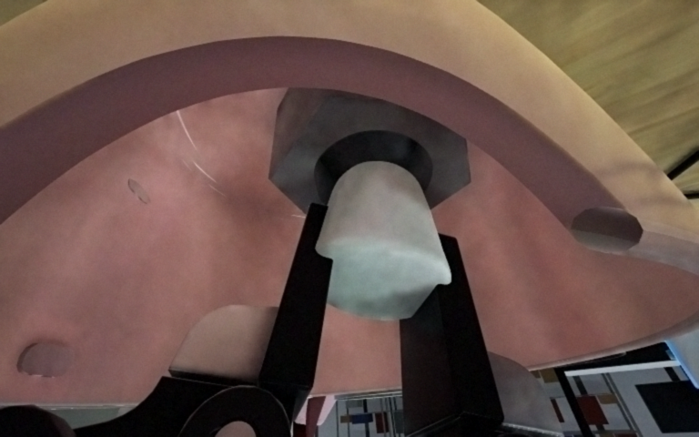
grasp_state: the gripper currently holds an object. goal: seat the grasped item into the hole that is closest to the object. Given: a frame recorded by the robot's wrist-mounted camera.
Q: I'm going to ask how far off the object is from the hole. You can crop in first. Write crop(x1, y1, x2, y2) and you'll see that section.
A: crop(250, 70, 580, 400)
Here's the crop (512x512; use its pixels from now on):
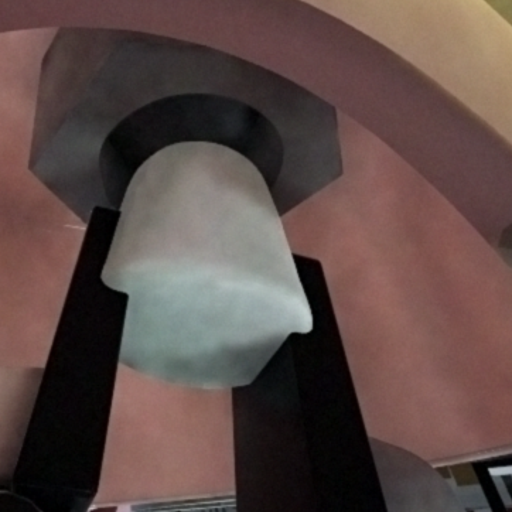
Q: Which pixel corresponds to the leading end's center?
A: (197, 206)
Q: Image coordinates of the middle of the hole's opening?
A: (193, 173)
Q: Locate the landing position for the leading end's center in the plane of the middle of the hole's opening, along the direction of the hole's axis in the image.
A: (193, 184)
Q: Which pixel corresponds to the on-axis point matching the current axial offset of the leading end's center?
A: (197, 196)
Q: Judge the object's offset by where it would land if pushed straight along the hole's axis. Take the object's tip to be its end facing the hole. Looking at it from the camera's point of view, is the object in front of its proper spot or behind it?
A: behind
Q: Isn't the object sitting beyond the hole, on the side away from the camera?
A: Yes
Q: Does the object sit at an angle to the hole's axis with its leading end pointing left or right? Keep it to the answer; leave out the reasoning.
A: Right
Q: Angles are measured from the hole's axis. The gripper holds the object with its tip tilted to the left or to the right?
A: The tip is tilted to the right.
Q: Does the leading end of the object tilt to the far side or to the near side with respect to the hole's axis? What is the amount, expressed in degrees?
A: 16° to the far side
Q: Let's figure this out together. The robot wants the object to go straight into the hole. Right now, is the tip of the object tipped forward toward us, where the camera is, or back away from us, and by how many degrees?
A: Back away from us, 16 degrees.
